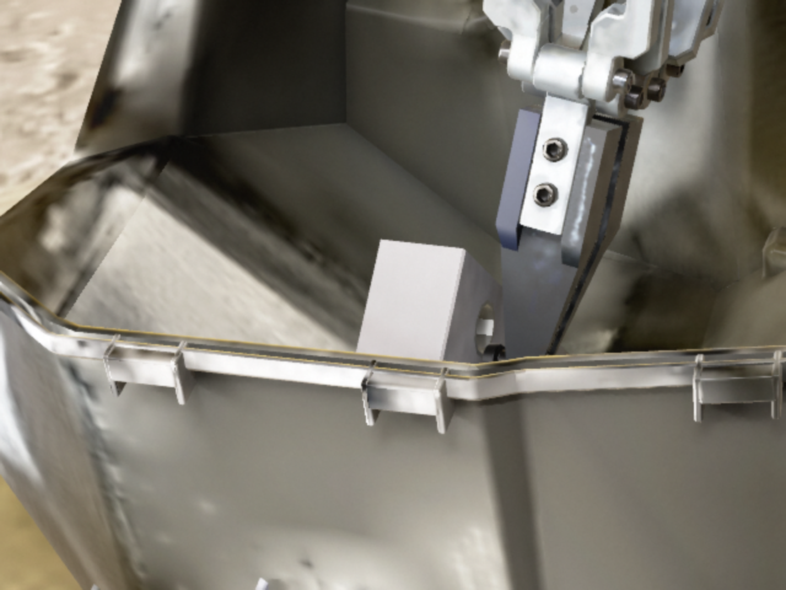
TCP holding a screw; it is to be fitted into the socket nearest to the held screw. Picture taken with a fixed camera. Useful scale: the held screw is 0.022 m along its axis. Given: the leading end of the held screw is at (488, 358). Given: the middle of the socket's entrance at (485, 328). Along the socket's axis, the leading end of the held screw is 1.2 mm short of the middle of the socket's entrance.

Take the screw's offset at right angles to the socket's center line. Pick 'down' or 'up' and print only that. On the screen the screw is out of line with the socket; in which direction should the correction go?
up
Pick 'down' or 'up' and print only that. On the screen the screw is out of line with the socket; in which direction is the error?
down
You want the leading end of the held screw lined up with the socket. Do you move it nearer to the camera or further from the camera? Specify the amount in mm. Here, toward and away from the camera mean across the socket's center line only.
1.6 mm nearer
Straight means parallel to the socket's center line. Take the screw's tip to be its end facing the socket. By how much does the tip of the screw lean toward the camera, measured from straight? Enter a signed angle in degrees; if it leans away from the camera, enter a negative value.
-6°
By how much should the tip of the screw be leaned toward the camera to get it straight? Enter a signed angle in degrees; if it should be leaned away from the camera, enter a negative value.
6°
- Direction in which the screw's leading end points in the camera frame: [-0.88, -0.12, 0.46]
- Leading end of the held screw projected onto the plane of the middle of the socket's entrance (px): (483, 357)
